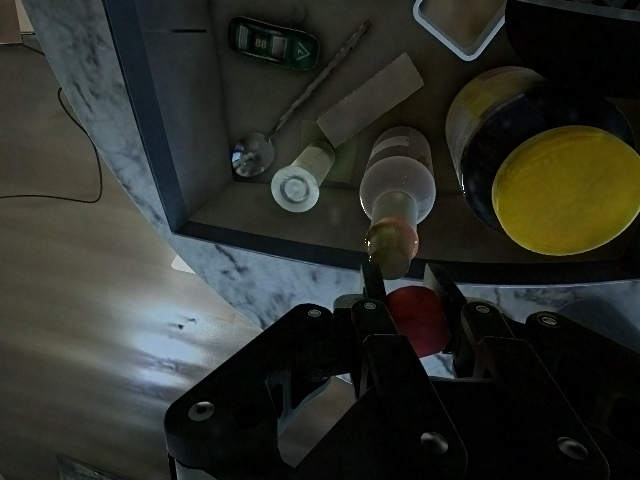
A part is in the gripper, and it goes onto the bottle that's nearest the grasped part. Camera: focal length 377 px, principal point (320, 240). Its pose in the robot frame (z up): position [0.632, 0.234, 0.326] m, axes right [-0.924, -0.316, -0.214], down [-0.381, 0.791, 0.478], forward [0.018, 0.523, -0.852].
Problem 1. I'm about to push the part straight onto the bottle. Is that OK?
No. Tilt the part's tail end 10° to the left and 8° toward the viewer, pivoting on its leading end. Shift the part 9.8 mm to the left. Then slide it straight on.
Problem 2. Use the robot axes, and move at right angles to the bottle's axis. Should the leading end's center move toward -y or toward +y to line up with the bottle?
+y
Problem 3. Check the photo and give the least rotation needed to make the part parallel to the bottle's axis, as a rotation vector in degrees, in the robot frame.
[4, 12, 0]
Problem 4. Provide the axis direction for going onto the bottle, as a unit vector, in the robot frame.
[0.00, 0.00, -1.00]
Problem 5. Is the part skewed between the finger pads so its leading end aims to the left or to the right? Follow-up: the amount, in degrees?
0°
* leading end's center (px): (410, 307)
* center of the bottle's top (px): (389, 264)
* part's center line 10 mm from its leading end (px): (415, 328)
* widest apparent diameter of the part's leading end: 62 px
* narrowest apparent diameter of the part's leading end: 42 px
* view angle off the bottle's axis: 32°
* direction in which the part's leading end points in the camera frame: [0.03, -0.60, 0.80]
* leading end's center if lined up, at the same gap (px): (384, 304)
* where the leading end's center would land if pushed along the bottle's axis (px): (411, 266)
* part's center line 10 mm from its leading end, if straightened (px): (410, 325)
